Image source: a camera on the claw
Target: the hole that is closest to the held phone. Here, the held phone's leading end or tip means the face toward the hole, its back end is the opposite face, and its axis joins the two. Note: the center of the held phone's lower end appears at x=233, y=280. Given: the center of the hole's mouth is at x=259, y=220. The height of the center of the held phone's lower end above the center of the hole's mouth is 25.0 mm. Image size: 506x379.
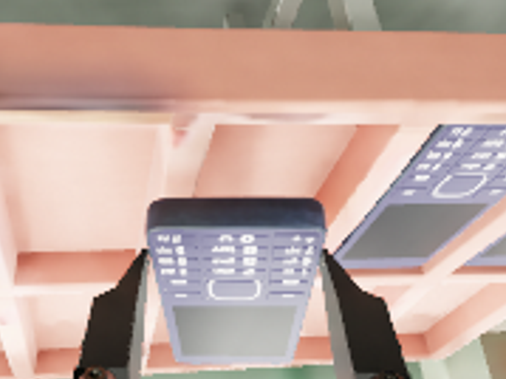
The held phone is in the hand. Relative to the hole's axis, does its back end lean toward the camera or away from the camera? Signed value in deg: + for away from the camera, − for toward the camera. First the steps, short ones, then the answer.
If it were straight, the held phone would be seen about 70° from end-on
It's seen about 66° from end-on
Its back end leans 70 - 66 = 4° toward the camera, so its leading end points away from the camera
Final answer: -4
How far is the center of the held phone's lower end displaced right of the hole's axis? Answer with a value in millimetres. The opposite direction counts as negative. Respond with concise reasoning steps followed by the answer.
Leading end at x=233, y=280, hole at x=259, y=220
Gap along the axis ≈ 25.0 mm
Pushed straight in, it lands at x=226, y=222
Its miss has a component of 32.7 px left
Scale that way ≈ 2.44 px/mm
Offset = 32.7 / 2.44 = 13.4 mm
Final answer: -13.4
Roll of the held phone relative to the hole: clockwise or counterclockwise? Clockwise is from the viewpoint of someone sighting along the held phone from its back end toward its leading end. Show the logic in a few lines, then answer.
Across its leading end, its midline runs from x=168, y=280 to x=299, y=280
Matched to the hole, that would run from x=169, y=274 to x=296, y=285
So it's rolled about 11° counterclockwise
Final answer: counterclockwise
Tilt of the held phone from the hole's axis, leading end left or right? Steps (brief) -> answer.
Leading end at x=233, y=280
10 mm back along its center line: x=233, y=304
If it were straight, that would be at x=236, y=304
The difference has a component of 2.5 px left
At about 2.61 px/mm, that's 2.5 / 2.61 = 1.0 mm
Its back end leans asin(1.0 / 10) = 6° that way, so its leading end points right
Final answer: right
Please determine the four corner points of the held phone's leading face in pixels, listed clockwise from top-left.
x=151, y=193, x=318, y=191, x=286, y=336, x=179, y=335
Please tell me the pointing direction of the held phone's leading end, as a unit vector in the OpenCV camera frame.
[0.03, -0.85, 0.53]
